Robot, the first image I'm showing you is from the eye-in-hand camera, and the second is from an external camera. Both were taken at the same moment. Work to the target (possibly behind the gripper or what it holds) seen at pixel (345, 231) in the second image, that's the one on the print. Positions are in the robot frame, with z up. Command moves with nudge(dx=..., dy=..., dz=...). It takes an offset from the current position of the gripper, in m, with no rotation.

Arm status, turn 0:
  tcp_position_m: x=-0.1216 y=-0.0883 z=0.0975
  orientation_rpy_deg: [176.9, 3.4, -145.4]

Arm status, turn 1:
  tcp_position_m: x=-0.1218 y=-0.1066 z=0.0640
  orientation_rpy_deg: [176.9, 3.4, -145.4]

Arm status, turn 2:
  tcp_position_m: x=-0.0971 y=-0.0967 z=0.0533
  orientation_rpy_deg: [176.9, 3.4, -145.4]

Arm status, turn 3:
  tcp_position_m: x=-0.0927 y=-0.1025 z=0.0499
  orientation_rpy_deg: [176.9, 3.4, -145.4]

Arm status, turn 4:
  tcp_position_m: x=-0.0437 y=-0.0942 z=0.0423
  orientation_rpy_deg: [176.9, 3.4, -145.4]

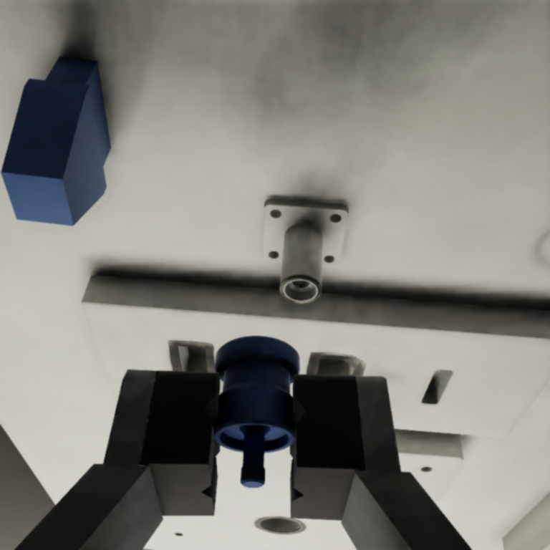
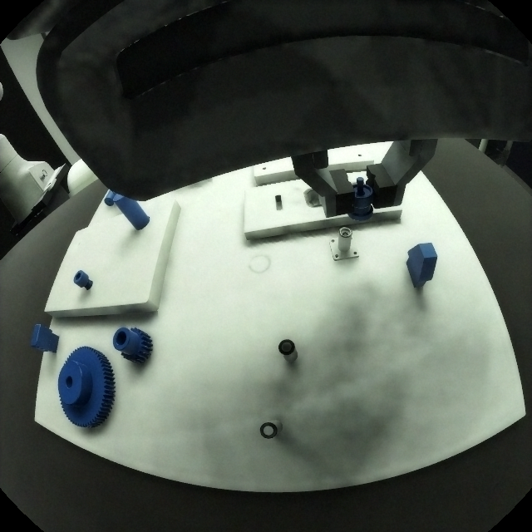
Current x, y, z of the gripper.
x=-0.0437 y=-0.0942 z=0.0423

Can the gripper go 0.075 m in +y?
nudge(dx=0.0000, dy=0.0750, dz=0.0000)

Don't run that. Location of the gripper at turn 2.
x=-0.0971 y=-0.0967 z=0.0533
